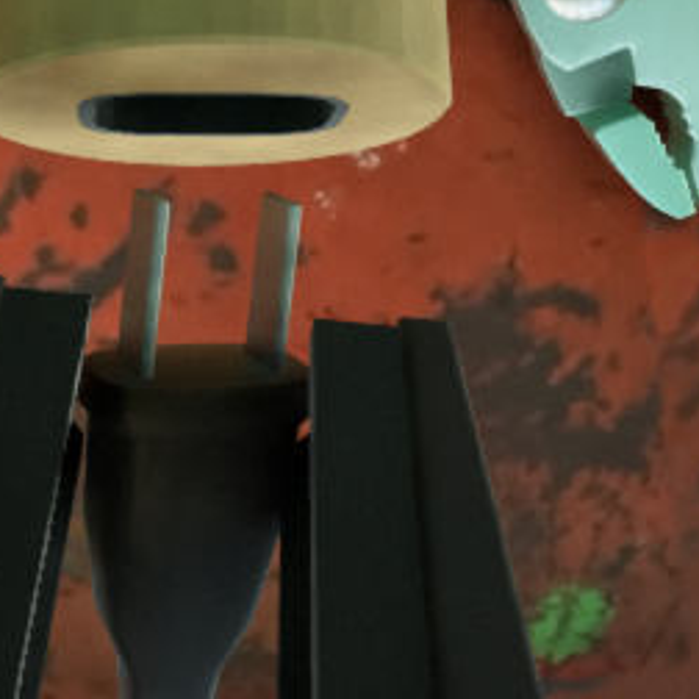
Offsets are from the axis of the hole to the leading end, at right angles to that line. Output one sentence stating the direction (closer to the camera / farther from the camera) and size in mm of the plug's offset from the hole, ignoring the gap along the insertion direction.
The plug is 8 mm closer to the camera.

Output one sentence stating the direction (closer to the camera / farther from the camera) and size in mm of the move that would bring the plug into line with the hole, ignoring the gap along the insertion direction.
Move it 8 mm farther from the camera.

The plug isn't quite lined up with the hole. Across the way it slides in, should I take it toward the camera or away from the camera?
away

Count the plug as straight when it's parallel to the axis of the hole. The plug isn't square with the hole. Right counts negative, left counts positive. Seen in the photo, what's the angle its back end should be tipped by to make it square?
-7°

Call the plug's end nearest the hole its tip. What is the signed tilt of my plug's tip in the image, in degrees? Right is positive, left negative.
7°

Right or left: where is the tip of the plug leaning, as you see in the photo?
right

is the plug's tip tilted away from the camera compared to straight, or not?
no

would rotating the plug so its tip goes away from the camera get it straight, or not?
yes

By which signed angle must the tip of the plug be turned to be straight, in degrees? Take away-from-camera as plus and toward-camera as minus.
+20°
